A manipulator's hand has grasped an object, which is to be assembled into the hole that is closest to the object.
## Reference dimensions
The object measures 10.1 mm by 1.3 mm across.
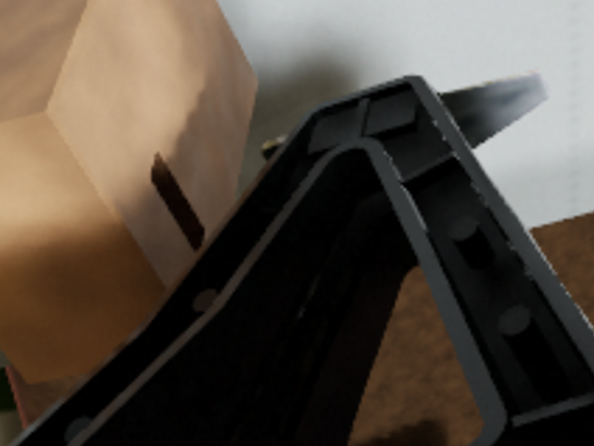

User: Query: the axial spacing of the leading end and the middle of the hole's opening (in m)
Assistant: 0.0134
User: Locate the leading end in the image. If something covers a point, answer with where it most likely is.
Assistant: (279, 177)
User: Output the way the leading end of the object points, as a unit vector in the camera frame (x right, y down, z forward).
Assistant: [-0.91, 0.32, 0.27]
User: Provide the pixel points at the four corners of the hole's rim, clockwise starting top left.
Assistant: (157, 149), (205, 230), (199, 259), (149, 177)
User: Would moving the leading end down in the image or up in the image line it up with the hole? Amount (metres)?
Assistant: 0.0005 m down
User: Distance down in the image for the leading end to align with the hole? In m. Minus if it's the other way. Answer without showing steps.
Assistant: 0.0005
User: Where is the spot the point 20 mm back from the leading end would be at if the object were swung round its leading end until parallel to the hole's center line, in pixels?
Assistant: (449, 138)
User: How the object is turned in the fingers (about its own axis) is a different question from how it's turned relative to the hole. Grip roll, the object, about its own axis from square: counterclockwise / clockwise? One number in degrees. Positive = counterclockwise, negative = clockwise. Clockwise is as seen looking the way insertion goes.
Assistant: 1
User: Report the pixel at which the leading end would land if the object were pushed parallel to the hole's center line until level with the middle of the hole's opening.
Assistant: (172, 201)
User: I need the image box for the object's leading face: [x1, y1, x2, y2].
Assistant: [258, 143, 299, 210]
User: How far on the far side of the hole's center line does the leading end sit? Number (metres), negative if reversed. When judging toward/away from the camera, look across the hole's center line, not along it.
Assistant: -0.0016
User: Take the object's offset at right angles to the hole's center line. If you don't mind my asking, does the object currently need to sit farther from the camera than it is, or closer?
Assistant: farther
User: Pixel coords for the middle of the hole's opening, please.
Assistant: (178, 204)
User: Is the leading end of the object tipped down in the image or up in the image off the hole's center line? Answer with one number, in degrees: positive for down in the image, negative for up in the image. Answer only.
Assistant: 5
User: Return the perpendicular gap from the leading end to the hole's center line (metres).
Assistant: 0.0016
